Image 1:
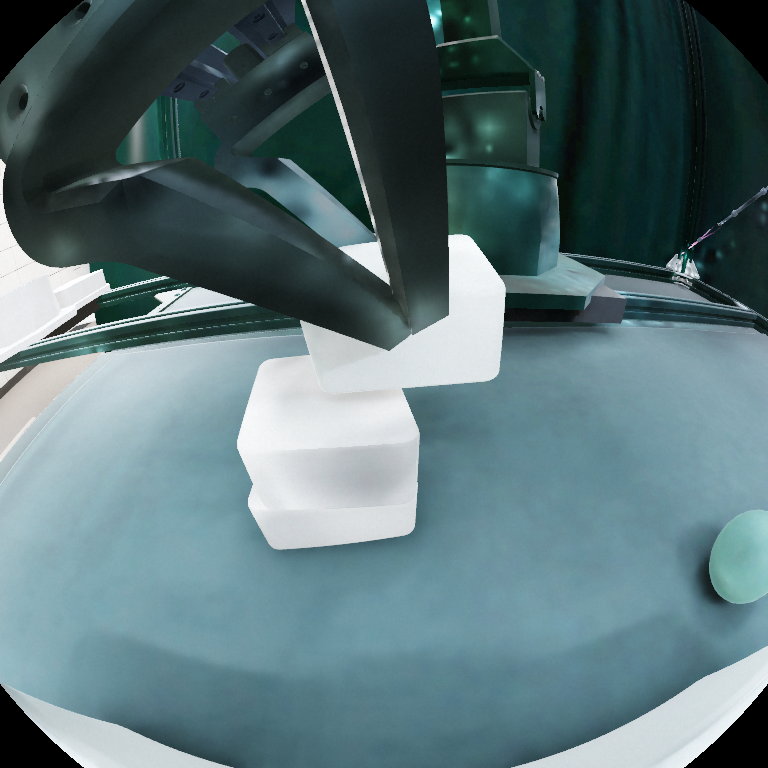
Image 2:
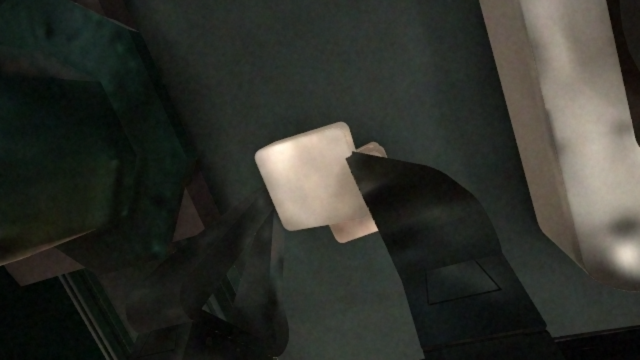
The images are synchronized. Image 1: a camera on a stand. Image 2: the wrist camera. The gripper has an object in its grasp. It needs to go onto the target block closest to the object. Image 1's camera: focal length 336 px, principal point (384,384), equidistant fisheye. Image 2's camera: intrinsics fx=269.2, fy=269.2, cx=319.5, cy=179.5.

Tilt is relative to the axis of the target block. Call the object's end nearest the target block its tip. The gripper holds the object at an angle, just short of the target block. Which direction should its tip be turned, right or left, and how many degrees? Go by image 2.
Right, 7 degrees
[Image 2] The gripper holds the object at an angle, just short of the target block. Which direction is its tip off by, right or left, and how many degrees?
Left, 7 degrees
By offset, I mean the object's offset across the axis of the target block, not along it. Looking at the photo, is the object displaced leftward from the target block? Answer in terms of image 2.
Yes
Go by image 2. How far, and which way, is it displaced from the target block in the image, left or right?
17.9 mm left
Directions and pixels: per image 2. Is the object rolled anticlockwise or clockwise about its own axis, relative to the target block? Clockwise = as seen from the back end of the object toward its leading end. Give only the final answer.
clockwise
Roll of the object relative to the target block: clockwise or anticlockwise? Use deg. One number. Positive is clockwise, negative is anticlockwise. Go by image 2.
11
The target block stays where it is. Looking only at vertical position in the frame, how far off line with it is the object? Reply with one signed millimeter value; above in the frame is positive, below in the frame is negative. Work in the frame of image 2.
+16.2 mm
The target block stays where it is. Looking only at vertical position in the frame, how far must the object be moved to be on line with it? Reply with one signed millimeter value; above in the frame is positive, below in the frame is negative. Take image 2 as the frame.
-16.2 mm
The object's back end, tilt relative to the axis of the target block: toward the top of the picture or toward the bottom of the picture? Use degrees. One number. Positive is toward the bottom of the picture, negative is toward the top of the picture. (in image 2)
3
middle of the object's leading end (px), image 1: (407,339)
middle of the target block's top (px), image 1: (323,389)
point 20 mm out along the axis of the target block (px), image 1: (311,312)
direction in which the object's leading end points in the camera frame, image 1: [0.12, 0.77, 0.63]
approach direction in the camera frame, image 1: [0.04, 0.84, 0.55]
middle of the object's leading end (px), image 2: (319,171)
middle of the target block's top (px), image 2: (356,200)
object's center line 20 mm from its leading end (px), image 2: (311,184)
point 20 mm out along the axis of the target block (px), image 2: (349,215)
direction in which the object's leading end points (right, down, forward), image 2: [0.16, -0.31, 0.94]
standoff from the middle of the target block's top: 7.2 mm
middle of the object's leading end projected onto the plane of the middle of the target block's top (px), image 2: (323,168)
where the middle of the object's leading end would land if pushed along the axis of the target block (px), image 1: (407,363)
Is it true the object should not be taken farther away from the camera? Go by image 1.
Yes
